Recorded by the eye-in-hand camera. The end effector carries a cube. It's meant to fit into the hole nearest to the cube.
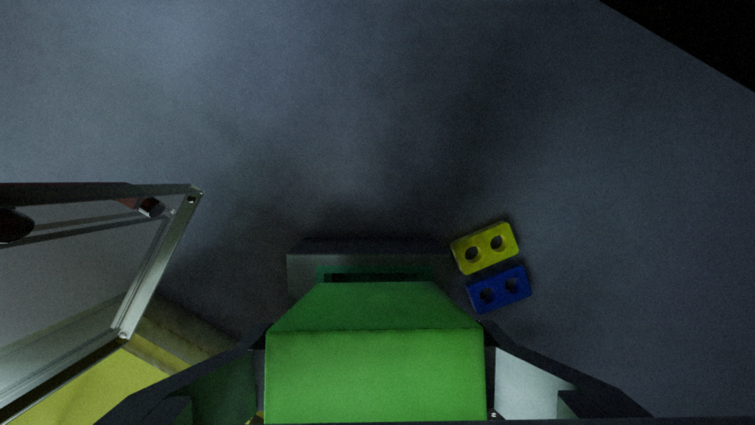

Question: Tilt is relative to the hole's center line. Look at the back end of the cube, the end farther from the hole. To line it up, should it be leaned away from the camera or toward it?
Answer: Away

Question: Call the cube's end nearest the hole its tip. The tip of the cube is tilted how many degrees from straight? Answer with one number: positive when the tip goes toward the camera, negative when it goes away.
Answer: -11°

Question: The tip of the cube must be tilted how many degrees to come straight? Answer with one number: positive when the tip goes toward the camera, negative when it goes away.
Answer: +11°

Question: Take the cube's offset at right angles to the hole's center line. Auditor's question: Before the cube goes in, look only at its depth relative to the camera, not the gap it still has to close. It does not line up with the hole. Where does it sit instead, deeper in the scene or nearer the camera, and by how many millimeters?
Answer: Nearer the camera, 3.8 mm

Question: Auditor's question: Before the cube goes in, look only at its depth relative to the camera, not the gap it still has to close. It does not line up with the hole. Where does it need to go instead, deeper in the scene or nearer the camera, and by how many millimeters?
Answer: Deeper in the scene, 3.8 mm
